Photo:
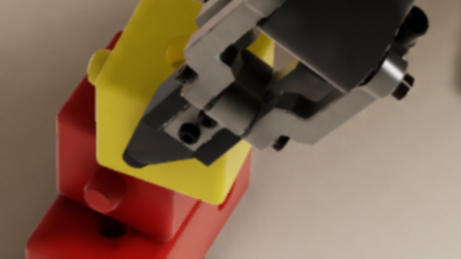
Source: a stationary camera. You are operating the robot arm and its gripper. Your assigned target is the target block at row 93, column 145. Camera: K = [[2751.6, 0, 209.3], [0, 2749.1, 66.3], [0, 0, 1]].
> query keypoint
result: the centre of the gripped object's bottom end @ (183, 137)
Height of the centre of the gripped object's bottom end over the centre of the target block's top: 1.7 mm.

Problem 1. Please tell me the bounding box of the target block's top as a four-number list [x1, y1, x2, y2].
[56, 25, 232, 163]

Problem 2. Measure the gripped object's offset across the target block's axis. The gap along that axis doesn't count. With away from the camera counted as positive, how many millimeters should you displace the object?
15.7 mm

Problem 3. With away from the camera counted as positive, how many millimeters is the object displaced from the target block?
-15.7 mm

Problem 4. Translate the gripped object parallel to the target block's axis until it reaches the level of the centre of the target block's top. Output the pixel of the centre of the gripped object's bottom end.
(183, 141)

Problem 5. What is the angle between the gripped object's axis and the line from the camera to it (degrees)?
37.1

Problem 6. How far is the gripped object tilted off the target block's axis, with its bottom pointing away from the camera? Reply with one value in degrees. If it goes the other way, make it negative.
+0.8

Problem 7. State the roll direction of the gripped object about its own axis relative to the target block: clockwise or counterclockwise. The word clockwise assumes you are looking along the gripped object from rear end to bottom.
Counterclockwise

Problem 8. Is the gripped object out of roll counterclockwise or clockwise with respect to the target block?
Counterclockwise

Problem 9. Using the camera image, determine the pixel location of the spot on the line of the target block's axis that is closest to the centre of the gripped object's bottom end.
(145, 89)

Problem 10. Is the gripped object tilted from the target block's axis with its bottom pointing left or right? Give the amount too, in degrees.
0.1 degrees right

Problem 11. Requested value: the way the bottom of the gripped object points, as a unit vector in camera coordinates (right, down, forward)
[-0.03, 0.62, 0.78]

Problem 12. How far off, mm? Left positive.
-10.1 mm

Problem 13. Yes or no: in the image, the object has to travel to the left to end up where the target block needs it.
Yes
